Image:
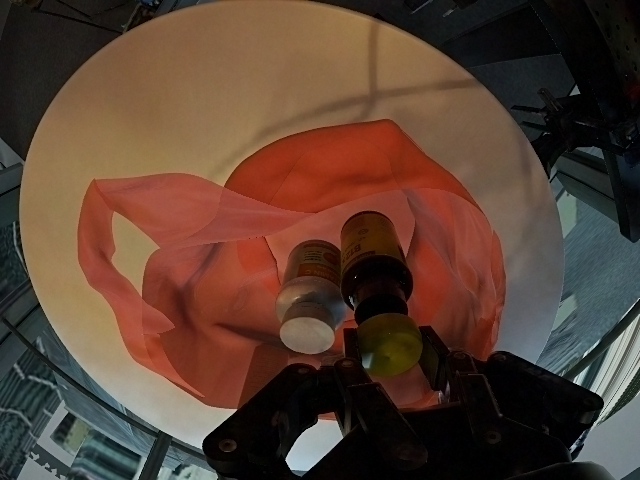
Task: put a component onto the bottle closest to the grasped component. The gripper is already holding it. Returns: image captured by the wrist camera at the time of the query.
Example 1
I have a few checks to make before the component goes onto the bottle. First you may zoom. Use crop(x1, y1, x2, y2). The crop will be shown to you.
crop(350, 290, 450, 390)
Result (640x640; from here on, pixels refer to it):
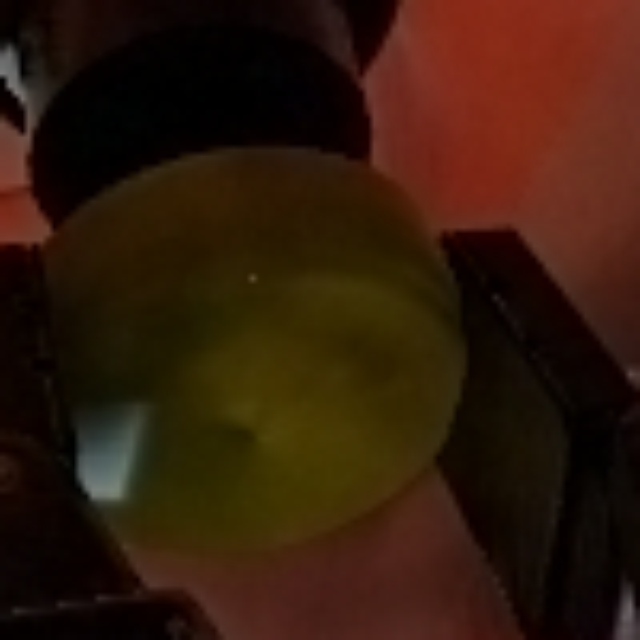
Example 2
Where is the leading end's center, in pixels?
(228, 309)
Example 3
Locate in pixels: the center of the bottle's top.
(201, 158)
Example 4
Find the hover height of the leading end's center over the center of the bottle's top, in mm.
13 mm
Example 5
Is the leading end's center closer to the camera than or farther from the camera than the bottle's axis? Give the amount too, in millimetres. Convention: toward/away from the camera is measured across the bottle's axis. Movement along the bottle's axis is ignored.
farther, 7 mm
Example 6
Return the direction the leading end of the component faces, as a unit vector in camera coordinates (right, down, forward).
[0.01, -0.45, 0.89]
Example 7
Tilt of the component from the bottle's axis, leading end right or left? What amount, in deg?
left, 3°
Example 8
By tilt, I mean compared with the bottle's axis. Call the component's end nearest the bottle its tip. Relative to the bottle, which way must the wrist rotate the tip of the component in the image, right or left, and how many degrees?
Right, 3 degrees
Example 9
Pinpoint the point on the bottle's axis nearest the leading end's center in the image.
(215, 257)
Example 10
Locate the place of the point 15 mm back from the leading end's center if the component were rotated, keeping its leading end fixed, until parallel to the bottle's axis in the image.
(245, 436)
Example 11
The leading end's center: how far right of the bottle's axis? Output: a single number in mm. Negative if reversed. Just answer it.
0
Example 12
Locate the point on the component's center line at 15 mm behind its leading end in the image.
(255, 432)
